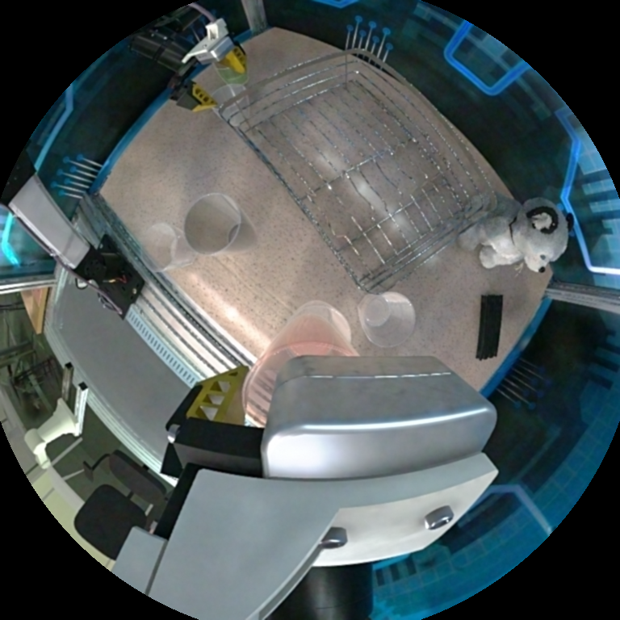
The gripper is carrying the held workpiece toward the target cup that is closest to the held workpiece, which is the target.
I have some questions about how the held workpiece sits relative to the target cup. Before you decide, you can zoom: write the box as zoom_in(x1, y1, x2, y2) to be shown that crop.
zoom_in(230, 280, 360, 410)
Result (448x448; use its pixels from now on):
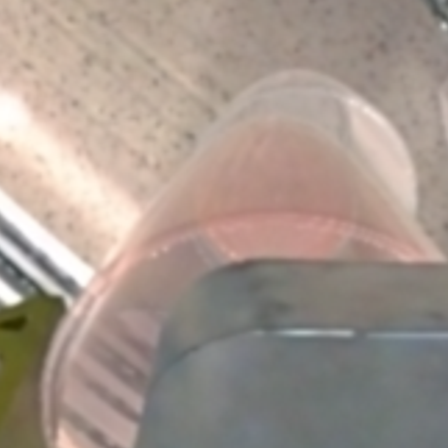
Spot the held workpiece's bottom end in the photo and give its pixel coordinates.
(274, 198)
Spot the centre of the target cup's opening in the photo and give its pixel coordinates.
(301, 201)
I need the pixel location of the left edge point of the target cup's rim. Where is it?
(189, 201)
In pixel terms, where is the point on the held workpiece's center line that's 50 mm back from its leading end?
(274, 251)
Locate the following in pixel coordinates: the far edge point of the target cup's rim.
(301, 303)
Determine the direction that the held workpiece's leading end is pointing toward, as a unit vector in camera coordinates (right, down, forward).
[0.00, -0.18, 0.98]
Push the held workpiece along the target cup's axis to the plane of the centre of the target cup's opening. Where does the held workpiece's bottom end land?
(275, 191)
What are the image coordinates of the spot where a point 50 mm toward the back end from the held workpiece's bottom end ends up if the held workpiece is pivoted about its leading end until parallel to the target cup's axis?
(272, 248)
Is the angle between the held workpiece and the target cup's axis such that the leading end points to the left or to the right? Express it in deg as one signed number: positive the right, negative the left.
-1
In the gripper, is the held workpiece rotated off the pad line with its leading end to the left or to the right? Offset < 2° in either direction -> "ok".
ok
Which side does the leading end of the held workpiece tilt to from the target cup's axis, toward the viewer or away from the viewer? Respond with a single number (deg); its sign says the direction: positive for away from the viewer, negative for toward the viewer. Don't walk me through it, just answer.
-1
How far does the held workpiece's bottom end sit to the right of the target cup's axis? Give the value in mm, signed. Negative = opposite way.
-9.1
